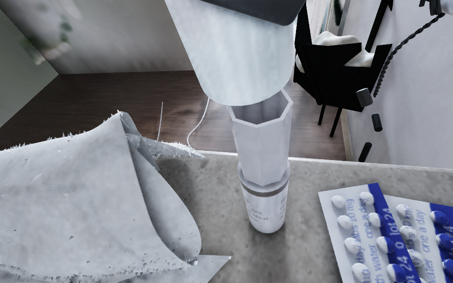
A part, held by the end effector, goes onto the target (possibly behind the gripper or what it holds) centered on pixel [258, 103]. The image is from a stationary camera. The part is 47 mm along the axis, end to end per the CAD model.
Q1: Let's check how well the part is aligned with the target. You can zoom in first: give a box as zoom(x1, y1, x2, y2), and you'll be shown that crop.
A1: zoom(190, 0, 390, 200)
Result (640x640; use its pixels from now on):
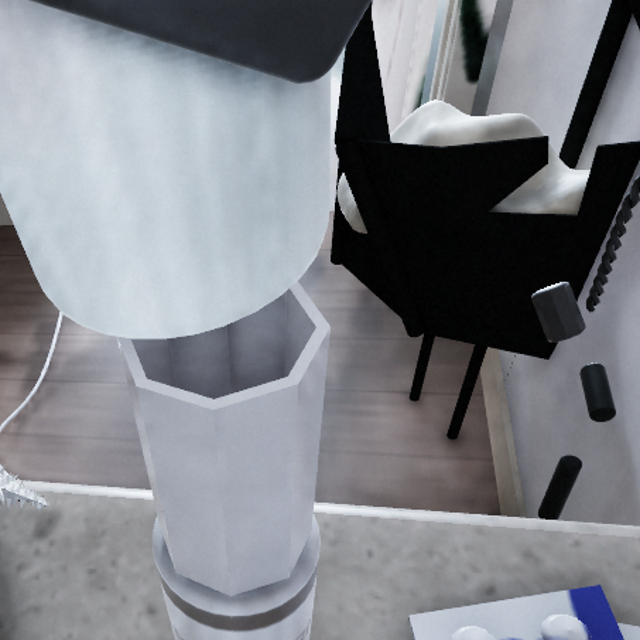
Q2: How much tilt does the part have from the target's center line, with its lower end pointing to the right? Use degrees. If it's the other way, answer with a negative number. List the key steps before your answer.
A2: Lower end at (179, 245)
10 mm back along its center line: (161, 157)
If it were straight, that would be at (168, 153)
The difference has a component of 7.4 px to the left
At about 10.87 px/mm, that's 7.4 / 10.87 = 0.7 mm
Its back end leans asin(0.7 / 10) = 4° that way, so its lower end points to the right
Final answer: 4
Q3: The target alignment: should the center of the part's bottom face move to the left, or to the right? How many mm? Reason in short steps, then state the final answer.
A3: Lower end at (179, 245), target at (219, 330)
Gap along the axis ≈ 12.2 mm
Pushed straight on, it lands at (189, 333)
Its miss has a component of 30.6 px to the left
Scale that way ≈ 8.61 px/mm
Offset = 30.6 / 8.61 = 3.6 mm
Final answer: right, 3.6 mm
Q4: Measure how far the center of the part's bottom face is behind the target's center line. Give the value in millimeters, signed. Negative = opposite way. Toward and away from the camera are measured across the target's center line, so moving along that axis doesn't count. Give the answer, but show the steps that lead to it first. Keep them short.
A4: Lower end at (179, 245), target at (219, 330)
Gap along the axis ≈ 12.2 mm
Pushed straight on, it lands at (189, 333)
Its miss has a component of 0.0 px away from the viewer
Scale that way ≈ 5.77 px/mm
Offset = 0.0 / 5.77 = 0.0 mm
Final answer: 0.0
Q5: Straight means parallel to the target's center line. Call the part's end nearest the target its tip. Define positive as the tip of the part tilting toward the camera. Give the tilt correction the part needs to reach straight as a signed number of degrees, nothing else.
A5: 2
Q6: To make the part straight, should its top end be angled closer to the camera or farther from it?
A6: It should be angled farther from the camera.
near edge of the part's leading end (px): (186, 346)
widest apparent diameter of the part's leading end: 287 px
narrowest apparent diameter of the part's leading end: 177 px
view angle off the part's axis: 53°
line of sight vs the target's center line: 48°
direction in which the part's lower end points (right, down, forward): [0.24, 0.58, 0.78]
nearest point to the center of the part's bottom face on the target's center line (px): (213, 240)
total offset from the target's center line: 3.6 mm
